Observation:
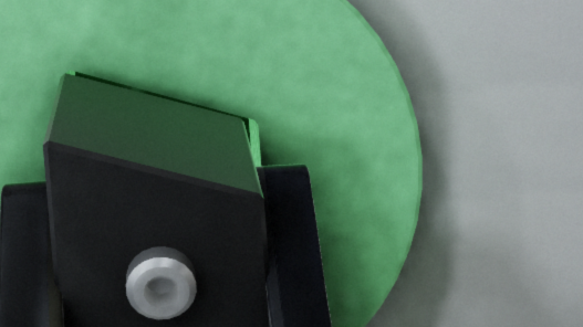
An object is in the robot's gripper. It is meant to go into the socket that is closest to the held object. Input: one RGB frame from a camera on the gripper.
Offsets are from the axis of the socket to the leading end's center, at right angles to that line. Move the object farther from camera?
Yes
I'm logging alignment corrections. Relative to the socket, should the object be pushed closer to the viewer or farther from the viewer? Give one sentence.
It should be pushed farther from the viewer.
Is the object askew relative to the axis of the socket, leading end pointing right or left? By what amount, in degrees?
Left, 0.2°
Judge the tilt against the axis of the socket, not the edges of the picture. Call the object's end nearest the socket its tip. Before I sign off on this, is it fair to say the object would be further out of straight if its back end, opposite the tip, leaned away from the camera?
Yes
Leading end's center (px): (161, 174)
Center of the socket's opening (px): (170, 186)
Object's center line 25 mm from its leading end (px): (164, 264)
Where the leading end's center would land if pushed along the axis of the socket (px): (161, 168)
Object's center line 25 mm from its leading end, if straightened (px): (162, 239)
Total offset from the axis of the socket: 2.8 mm
